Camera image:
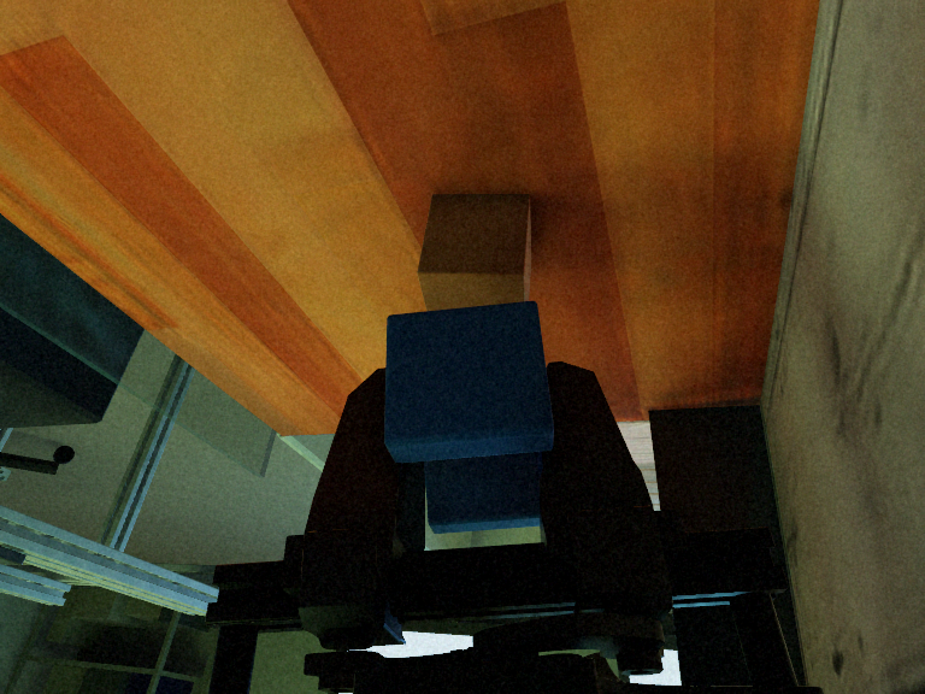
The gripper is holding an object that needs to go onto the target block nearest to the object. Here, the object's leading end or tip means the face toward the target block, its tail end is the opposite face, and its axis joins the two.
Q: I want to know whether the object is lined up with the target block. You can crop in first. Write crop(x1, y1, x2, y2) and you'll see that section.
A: crop(210, 190, 640, 620)
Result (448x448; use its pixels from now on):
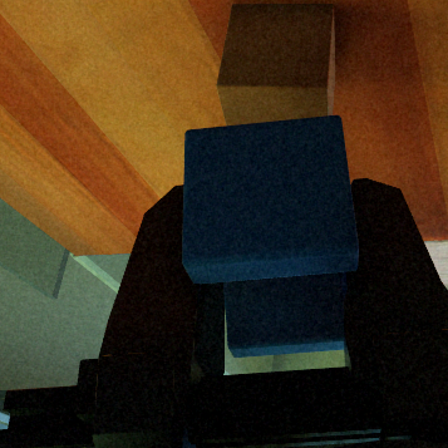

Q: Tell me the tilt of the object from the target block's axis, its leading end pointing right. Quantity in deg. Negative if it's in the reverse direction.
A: -9.0

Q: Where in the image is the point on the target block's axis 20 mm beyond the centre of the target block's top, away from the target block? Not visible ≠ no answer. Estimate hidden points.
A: (268, 184)

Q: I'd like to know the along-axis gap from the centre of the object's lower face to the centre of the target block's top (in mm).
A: 31

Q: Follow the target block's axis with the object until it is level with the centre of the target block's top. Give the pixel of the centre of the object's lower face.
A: (288, 88)

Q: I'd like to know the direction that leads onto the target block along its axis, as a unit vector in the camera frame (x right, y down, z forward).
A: [0.11, -0.84, 0.54]

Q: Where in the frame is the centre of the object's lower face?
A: (276, 195)

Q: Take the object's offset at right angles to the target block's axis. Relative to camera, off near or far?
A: Near

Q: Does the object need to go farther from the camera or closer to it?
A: Farther from the camera, by 15 mm.

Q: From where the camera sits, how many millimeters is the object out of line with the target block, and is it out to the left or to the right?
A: 2 mm, to the right

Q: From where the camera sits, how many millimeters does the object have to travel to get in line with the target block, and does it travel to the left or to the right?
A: 2 mm, to the left

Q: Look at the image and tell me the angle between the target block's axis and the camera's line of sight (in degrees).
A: 53.7

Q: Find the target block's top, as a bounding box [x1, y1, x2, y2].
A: [214, 85, 331, 154]

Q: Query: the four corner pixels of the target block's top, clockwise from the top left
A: (214, 85), (329, 87), (331, 154), (231, 150)

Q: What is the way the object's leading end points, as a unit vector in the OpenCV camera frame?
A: [-0.05, -0.85, 0.53]

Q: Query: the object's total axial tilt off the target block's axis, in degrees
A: 9.0
